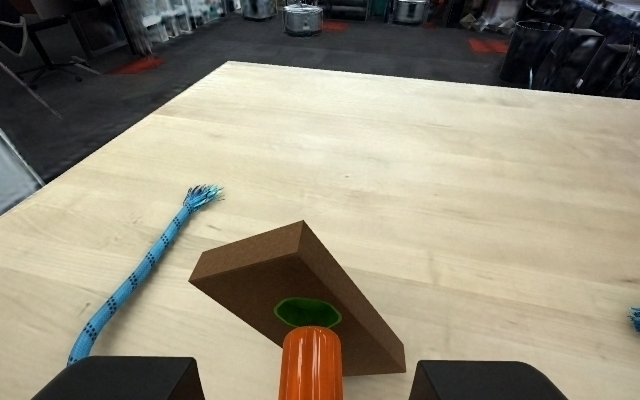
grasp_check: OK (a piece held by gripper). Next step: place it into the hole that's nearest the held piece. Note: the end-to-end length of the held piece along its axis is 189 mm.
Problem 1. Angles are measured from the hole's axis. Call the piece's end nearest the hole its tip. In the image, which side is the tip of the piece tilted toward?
Left
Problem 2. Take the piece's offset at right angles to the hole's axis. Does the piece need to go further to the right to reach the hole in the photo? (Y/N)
N
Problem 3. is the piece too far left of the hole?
no
